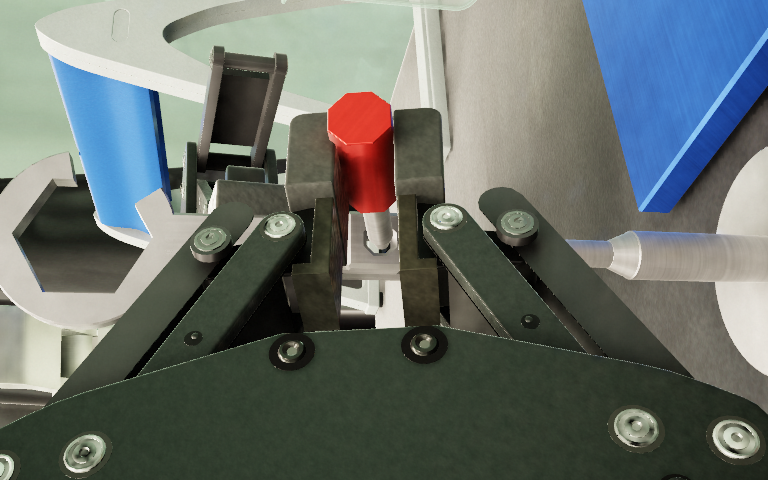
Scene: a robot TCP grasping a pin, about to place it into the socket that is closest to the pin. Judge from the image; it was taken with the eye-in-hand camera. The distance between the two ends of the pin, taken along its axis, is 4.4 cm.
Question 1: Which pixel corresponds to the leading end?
[382, 244]
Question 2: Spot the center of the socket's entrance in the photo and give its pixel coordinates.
[380, 239]
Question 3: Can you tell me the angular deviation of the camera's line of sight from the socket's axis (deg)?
18
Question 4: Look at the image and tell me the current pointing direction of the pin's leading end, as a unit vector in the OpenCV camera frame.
[0.08, 0.46, 0.89]
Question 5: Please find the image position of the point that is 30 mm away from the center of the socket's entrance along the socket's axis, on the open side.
[413, 197]
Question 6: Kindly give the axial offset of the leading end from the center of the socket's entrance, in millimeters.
2.4
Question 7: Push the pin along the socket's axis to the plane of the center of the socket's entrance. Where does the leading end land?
[379, 246]
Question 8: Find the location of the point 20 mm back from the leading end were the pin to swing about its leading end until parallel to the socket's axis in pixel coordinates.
[403, 217]
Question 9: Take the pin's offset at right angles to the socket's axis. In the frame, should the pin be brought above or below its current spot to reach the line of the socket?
Above
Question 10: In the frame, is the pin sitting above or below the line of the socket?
Below
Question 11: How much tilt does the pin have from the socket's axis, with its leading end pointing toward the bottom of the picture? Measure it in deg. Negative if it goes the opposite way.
13
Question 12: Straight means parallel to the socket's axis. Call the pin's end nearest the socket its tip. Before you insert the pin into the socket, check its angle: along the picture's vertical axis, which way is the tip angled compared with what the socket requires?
Down
